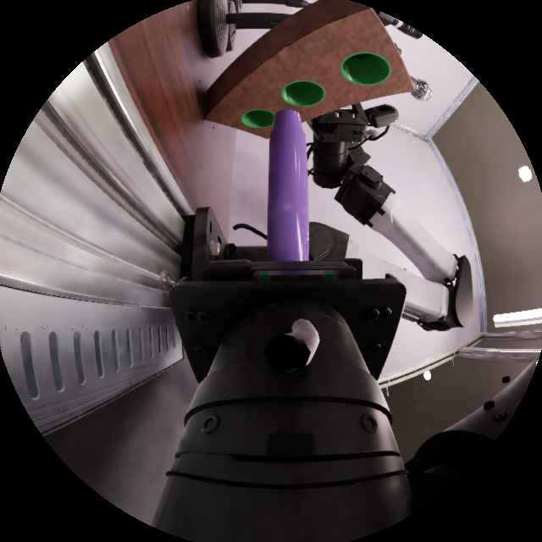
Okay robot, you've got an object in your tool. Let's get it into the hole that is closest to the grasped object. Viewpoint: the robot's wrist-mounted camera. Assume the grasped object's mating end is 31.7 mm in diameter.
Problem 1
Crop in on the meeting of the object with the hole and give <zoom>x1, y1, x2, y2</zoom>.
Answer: <zoom>180, 40, 380, 240</zoom>
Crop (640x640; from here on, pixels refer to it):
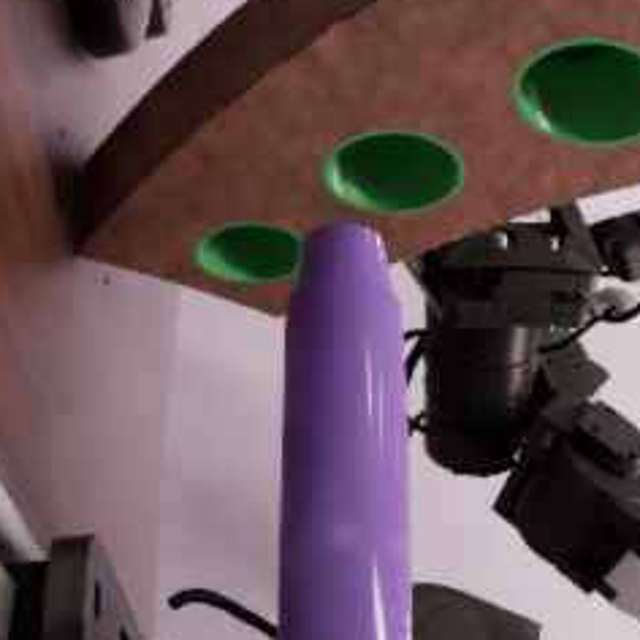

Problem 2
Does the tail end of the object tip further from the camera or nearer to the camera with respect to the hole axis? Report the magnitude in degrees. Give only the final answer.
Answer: 1° nearer

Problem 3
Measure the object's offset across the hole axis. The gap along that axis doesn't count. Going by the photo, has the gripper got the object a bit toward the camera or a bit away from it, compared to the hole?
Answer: A bit away from the camera, 8.0 mm.

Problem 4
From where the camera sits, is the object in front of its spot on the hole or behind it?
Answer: behind
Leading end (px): (342, 244)
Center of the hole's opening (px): (393, 174)
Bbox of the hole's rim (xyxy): [327, 134, 459, 210]
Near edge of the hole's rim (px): (393, 133)
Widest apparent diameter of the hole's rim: 132 px
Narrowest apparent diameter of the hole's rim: 76 px
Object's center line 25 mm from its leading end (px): (343, 313)
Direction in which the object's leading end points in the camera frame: [0.01, -0.99, -0.16]
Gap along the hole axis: 21.4 mm
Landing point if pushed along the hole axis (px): (339, 192)
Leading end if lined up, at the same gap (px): (399, 227)
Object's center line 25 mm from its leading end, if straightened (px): (345, 314)
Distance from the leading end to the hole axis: 18.0 mm
